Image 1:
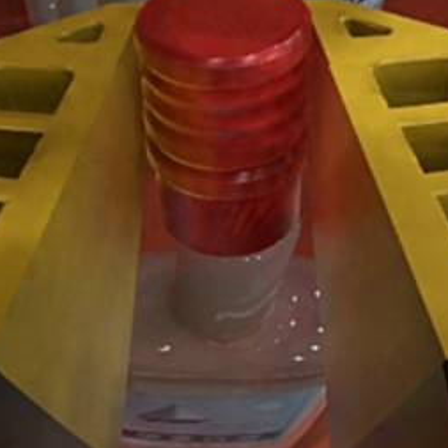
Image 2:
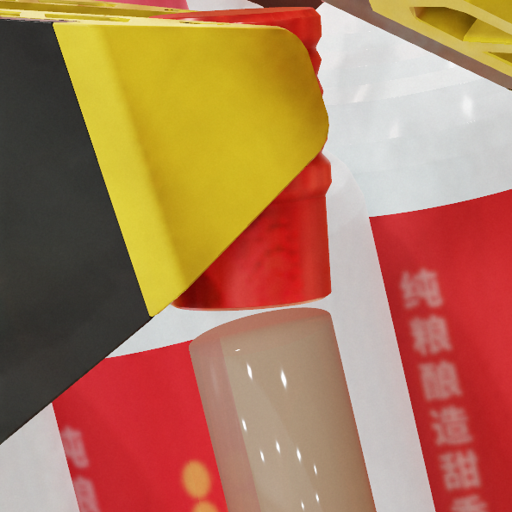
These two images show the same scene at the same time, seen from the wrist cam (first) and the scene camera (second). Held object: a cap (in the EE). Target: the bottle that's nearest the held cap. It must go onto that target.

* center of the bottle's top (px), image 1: (241, 220)
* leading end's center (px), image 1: (230, 209)
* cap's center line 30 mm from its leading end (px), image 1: (224, 54)
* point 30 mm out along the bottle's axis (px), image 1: (269, 98)
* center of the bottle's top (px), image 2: (259, 331)
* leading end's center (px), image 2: (249, 301)
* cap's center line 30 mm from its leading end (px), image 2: (234, 64)
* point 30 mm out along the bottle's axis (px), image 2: (205, 104)
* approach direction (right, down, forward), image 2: [0.20, 0.94, 0.28]
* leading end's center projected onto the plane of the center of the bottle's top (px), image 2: (256, 328)
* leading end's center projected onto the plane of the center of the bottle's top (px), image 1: (227, 220)
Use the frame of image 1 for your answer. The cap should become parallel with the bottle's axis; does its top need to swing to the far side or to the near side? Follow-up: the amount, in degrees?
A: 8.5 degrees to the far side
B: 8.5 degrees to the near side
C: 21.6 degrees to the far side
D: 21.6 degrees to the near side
B
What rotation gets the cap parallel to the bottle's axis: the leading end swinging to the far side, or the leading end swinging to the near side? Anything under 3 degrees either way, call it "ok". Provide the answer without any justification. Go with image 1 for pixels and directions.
far side
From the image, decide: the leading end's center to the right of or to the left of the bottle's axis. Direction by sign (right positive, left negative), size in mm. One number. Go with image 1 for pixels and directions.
-2
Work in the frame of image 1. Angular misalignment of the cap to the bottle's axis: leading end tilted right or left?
right
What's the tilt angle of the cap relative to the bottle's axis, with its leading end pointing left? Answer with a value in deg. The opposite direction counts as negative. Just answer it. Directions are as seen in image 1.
-9.0
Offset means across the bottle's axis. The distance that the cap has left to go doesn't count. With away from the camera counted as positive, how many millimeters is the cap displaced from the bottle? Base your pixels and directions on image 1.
-1 mm
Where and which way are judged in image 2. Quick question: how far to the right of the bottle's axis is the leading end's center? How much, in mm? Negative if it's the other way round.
0
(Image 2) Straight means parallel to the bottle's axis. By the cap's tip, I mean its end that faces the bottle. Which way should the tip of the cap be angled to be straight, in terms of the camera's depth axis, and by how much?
Away from the camera, 7.8°
